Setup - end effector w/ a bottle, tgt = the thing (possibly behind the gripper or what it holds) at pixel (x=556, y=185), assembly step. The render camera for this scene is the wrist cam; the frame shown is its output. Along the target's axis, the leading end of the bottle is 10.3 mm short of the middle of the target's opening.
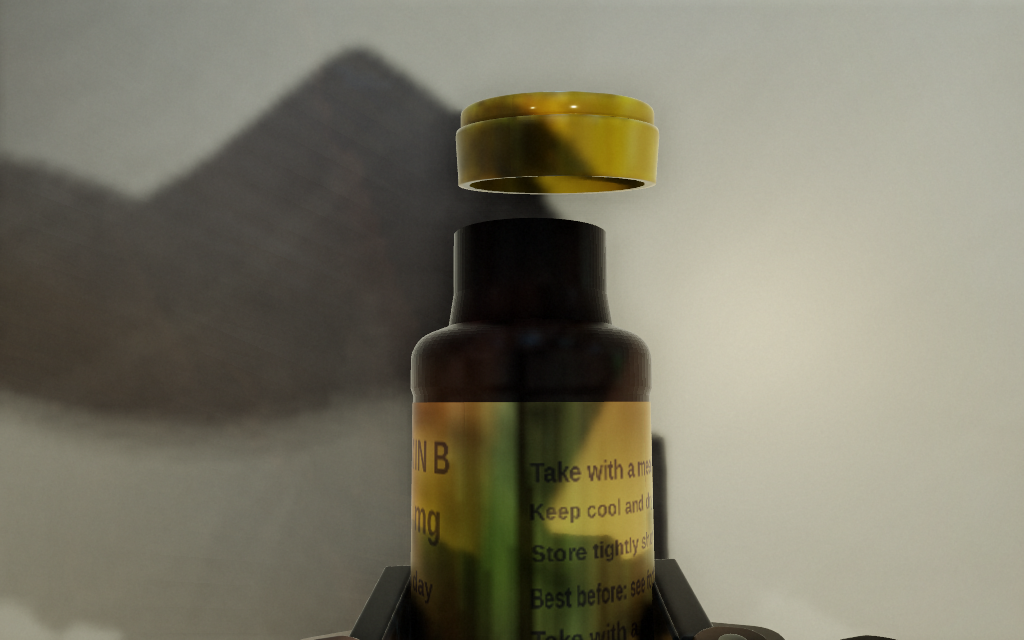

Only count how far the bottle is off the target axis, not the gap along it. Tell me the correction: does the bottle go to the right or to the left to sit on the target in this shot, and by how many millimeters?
To the right, 6 millimeters

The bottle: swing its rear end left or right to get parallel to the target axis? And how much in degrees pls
left, 1°

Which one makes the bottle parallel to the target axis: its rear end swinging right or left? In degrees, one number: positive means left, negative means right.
1

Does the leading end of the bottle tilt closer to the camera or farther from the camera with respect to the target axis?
farther

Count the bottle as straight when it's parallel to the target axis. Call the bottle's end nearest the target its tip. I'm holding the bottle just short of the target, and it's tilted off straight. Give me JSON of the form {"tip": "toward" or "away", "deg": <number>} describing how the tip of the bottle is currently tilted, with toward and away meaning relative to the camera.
{"tip": "away", "deg": 11}

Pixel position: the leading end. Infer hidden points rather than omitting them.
(530, 236)

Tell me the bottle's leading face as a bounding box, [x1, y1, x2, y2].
[454, 217, 606, 251]

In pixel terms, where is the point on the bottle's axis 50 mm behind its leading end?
(531, 476)

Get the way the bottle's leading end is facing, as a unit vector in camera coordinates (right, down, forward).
[0.00, -0.99, 0.11]

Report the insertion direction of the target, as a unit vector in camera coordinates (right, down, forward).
[0.00, -1.00, -0.08]

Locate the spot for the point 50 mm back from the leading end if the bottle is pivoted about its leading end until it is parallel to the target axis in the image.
(530, 467)

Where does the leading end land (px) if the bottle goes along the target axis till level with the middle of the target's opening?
(529, 187)

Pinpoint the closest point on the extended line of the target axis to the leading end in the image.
(556, 235)

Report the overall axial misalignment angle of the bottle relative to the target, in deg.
11°
